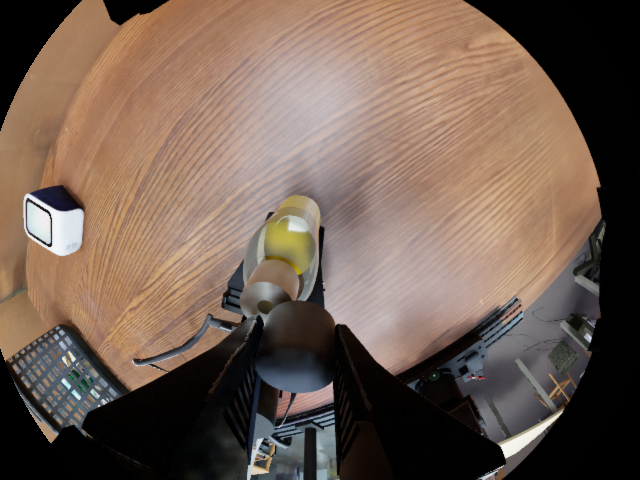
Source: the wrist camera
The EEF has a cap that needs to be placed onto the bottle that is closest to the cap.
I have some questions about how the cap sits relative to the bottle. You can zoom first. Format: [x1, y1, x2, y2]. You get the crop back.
[210, 230, 410, 430]
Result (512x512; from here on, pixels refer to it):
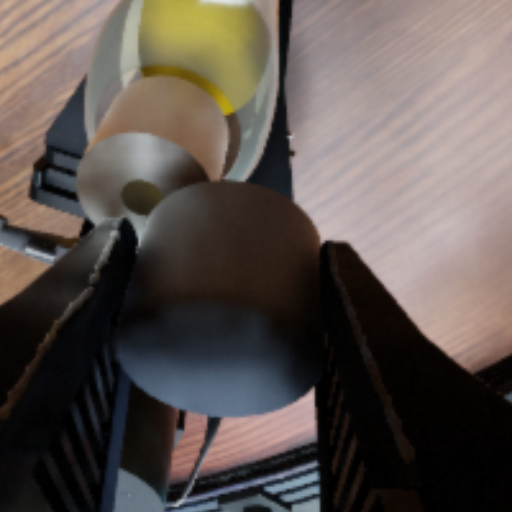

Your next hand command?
Swing the cap's tail end 2.3° to the near side, pivoting on its leading end. Move the cap 17.8 mm left and 3.7 mm to the near side. Then guide it straight on.
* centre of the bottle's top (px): (142, 198)
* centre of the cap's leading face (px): (231, 252)
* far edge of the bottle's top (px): (133, 250)
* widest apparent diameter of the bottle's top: 144 px
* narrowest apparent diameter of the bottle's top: 112 px
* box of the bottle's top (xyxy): [74, 135, 213, 253]
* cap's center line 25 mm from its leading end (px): (218, 361)
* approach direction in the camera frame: [0.01, -0.31, 0.95]
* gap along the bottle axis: 4.4 mm
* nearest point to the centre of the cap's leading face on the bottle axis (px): (137, 212)
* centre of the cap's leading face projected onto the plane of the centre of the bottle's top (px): (233, 237)
